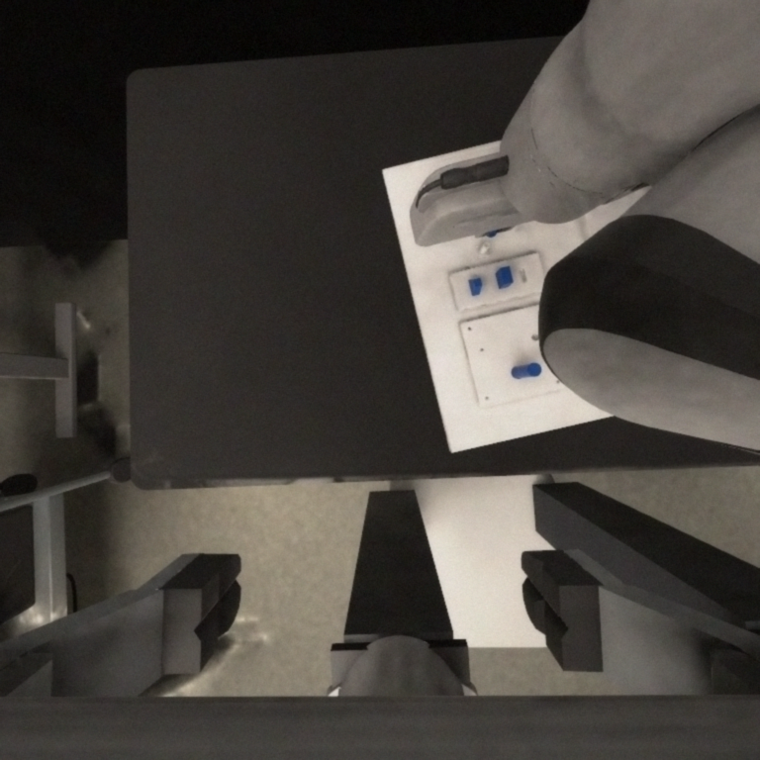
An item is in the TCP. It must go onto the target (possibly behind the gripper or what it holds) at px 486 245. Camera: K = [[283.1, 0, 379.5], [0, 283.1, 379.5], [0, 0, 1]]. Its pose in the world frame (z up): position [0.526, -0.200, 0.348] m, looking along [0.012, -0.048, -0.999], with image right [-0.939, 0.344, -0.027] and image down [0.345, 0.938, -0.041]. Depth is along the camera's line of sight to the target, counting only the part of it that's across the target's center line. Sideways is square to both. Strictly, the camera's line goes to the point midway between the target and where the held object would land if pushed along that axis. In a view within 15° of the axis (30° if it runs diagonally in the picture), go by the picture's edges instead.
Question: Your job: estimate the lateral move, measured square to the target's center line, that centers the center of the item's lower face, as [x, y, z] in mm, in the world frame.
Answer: [-1.8, 4.5, 0.0]
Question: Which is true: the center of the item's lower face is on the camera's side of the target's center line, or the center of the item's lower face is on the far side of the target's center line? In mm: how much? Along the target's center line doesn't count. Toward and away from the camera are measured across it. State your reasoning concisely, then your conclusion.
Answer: Bottom at [490, 232], target at [486, 245]
Gap along the axis ≈ 21.7 mm
Pushed straight on, it lands at [484, 242]
Its miss has a component of 1.0 px away from the camera
Scale that way ≈ 0.79 px/mm
Offset = 1.0 / 0.79 = 1.3 mm
=> Far side, 1.3 mm
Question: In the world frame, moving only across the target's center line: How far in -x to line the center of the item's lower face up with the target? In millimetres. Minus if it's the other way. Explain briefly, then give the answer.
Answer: Move right ≈ 4.7 mm, along [-0.59, 0.81, 0.00]
Move away from the camera ≈ -1.2 mm, along [-0.81, -0.59, 0.00]
x: 4.7 × -0.59 + -1.2 × -0.81 = -1.8 mm
=> 1.8
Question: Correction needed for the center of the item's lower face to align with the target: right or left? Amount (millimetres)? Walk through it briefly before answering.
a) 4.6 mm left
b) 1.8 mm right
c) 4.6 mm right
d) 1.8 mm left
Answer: Bottom at [490, 232], target at [486, 245]
Gap along the axis ≈ 21.7 mm
Pushed straight on, it lands at [484, 242]
Its miss has a component of 3.7 px left
Scale that way ≈ 0.8 px/mm
Offset = 3.7 / 0.8 = 4.6 mm
=> c
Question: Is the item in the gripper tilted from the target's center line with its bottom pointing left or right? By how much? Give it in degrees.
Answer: Unclear from this view: probably between 7 degrees left and 27 degrees right. A closer look or another angle would help.
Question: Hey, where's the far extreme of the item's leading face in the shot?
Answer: [493, 228]
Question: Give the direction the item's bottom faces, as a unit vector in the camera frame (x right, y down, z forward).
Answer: [0.06, 0.19, 0.98]
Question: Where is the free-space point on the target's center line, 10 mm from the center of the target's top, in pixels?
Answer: [489, 240]
